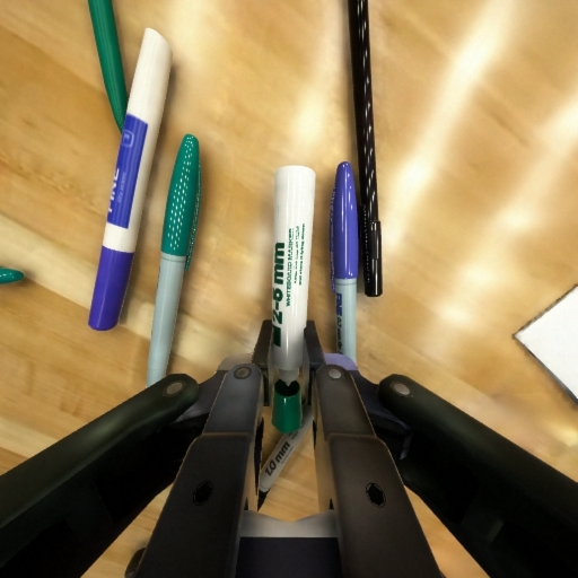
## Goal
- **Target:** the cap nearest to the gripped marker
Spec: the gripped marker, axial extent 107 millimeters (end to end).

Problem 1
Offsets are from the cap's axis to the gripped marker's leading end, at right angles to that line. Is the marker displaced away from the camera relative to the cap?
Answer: No

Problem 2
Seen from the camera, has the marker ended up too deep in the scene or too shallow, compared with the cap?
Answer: Too shallow

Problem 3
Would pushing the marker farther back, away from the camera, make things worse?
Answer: No
